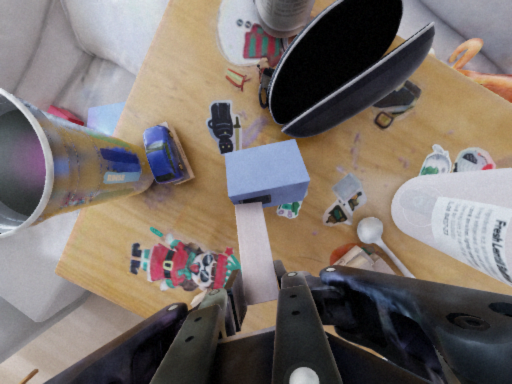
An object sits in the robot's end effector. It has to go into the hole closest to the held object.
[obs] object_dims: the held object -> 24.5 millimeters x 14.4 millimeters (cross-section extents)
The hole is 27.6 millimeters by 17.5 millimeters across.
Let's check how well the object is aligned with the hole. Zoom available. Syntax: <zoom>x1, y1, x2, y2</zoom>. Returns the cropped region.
<zoom>180, 160, 330, 310</zoom>
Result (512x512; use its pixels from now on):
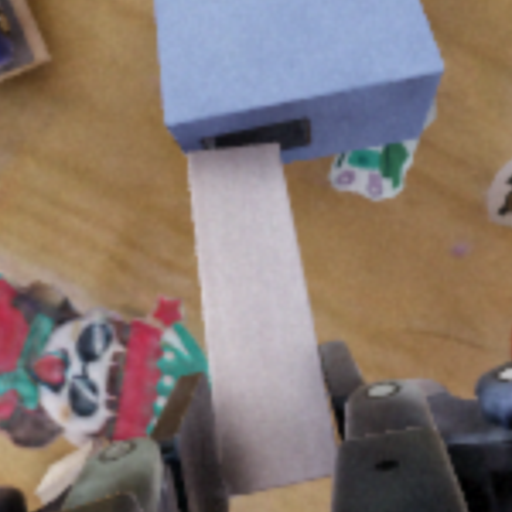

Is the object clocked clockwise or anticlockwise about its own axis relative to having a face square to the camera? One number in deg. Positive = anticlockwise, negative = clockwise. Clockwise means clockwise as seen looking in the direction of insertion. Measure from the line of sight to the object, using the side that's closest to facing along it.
-6

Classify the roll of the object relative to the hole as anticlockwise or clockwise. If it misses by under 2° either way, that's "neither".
clockwise

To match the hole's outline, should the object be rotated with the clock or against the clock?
against

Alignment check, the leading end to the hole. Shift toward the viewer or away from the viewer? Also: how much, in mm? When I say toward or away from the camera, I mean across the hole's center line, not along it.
Hard to tell from this view: somewhere between 3.0 mm toward and 7.0 mm away. I'd look again from closer, or from another side.

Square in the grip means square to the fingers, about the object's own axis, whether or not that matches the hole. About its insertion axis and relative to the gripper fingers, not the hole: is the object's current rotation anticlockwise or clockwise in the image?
clockwise

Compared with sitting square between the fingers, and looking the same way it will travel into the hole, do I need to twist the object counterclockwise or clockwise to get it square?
counterclockwise
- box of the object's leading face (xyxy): [186, 141, 278, 172]
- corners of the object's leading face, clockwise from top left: [186, 151], [278, 141], [272, 162], [188, 172]
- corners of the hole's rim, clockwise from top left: [203, 138], [305, 118], [307, 144], [215, 162]
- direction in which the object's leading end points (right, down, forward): [-0.16, -0.87, 0.47]
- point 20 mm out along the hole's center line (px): [269, 210]
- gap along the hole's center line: 3.2 mm
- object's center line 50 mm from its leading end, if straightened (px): [259, 352]
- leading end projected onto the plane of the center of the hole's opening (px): [230, 147]
